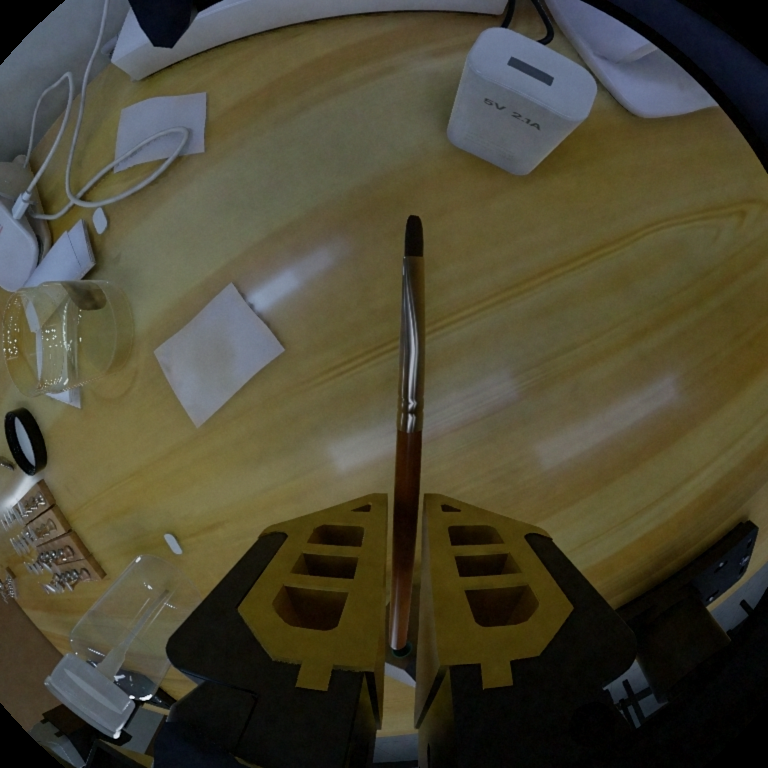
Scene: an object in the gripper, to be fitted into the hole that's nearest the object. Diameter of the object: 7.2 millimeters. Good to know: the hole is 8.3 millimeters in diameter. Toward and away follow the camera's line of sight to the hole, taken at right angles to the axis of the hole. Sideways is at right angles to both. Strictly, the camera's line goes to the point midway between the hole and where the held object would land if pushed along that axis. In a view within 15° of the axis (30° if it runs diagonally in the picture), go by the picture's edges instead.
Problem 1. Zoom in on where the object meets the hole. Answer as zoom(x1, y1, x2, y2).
zoom(320, 600, 420, 700)
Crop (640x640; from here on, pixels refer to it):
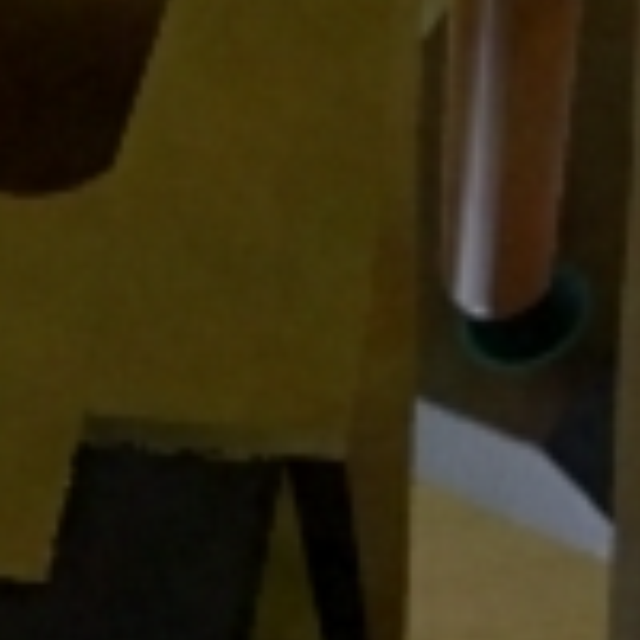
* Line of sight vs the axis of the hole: 39°

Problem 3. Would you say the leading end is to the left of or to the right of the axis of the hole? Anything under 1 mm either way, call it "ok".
ok

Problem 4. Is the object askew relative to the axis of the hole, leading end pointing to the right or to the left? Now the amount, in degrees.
Left, 17°

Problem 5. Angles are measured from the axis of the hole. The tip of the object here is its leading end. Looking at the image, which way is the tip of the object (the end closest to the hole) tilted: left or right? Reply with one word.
left
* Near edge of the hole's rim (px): [555, 348]
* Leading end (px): [494, 283]
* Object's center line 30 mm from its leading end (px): [510, 65]
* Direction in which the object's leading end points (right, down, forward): [0.00, 0.94, 0.35]
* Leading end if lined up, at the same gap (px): [497, 282]

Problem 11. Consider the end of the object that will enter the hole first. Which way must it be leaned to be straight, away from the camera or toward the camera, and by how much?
Toward the camera, 20°

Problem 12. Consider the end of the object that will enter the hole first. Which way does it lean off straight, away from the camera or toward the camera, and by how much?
Away from the camera, 20°
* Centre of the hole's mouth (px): [524, 313]
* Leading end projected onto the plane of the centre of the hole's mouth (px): [522, 315]
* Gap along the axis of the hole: 5 mm
